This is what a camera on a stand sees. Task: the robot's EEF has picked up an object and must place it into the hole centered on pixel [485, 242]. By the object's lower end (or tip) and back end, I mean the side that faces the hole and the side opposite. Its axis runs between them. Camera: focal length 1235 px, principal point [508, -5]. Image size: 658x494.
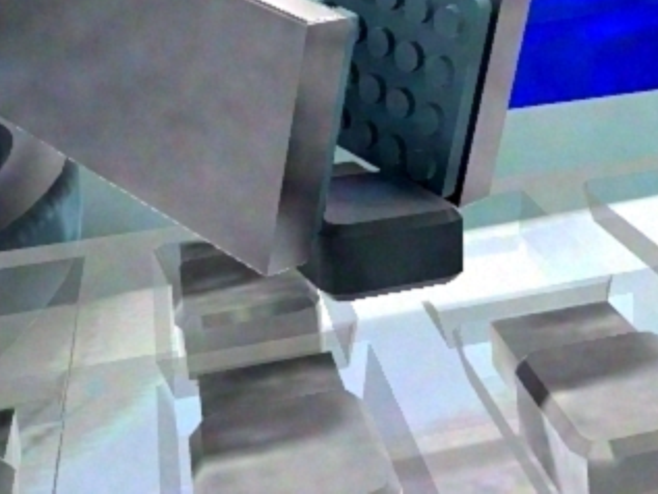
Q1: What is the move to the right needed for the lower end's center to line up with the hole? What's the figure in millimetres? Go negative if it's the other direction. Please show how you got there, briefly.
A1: Lower end at [348, 252], hole at [485, 242]
Gap along the axis ≈ 5.5 mm
Pushed straight in, it lands at [353, 304]
Its miss has a component of 135.9 px to the left
Scale that way ≈ 9.19 px/mm
Offset = 135.9 / 9.19 = 14.8 mm
So: 14.8
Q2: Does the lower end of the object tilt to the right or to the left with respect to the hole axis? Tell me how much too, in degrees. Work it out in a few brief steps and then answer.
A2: Lower end at [348, 252]
10 mm back along its center line: [346, 156]
If it were straight, that would be at [340, 158]
The difference has a component of 5.5 px to the right
At about 9.97 px/mm, that's 5.5 / 9.97 = 0.6 mm
Its back end leans asin(0.6 / 10) = 3° that way, so its lower end points to the left
So: Left, 3°
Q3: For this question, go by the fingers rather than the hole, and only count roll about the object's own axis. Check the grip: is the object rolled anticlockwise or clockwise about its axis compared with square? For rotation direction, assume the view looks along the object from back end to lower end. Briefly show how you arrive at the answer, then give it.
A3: Across its lower end, its midline runs from [280, 263] to [413, 242]
Square in the fingers, that would run from [295, 271] to [397, 235]
So it's rolled about 25° clockwise
So: Clockwise
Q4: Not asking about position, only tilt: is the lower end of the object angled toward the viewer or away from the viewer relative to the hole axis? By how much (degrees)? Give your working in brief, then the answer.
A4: If it were straight, the object would be seen about 71° from end-on
It's seen about 72° from end-on
Its back end leans 72 - 71 = 1° away from the viewer, so its lower end points toward the viewer
So: Toward, 1°
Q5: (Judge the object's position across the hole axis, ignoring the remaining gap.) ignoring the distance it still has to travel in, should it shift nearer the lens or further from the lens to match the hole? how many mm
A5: further from the lens, 14.7 mm
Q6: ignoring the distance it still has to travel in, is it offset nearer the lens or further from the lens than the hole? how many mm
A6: nearer the lens, 14.7 mm
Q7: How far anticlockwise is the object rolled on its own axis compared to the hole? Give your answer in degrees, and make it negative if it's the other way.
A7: 11
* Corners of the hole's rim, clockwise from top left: [374, 212], [522, 190], [619, 279], [437, 311]
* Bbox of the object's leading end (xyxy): [255, 211, 460, 304]
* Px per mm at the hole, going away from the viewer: 3.0
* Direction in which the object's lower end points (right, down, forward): [0.01, 0.99, 0.11]
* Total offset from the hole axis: 20.9 mm
